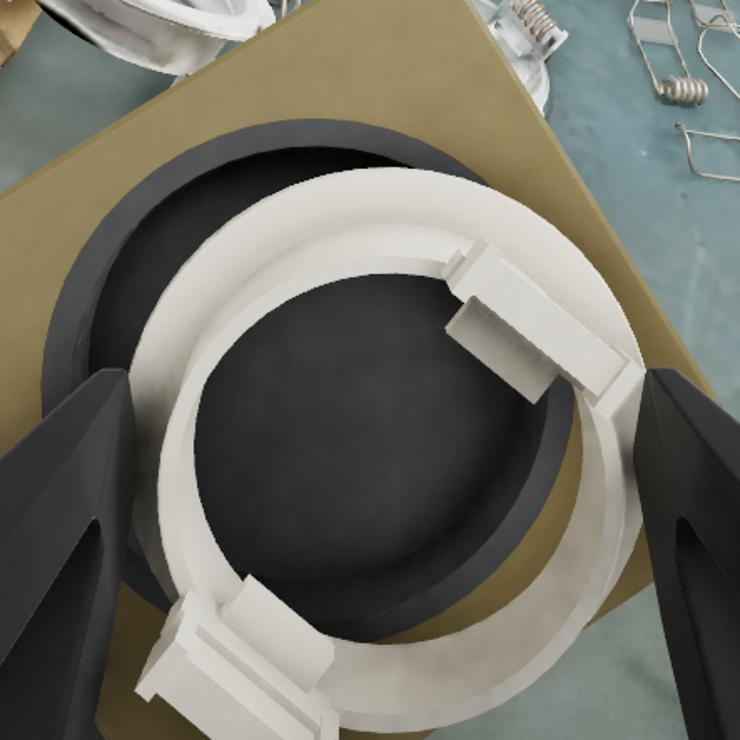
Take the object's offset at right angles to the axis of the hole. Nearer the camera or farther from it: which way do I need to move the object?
Nearer the camera.
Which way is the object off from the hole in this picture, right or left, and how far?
Right, 8 mm
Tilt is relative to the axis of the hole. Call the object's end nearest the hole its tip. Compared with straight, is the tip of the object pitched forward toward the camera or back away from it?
The tip is pitched back away from the camera.
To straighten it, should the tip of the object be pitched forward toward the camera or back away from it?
The tip should be pitched forward toward the camera.
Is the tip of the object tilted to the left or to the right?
The tip is tilted to the right.
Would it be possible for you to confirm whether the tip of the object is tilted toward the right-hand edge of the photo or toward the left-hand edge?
It is tilted toward the right-hand edge.
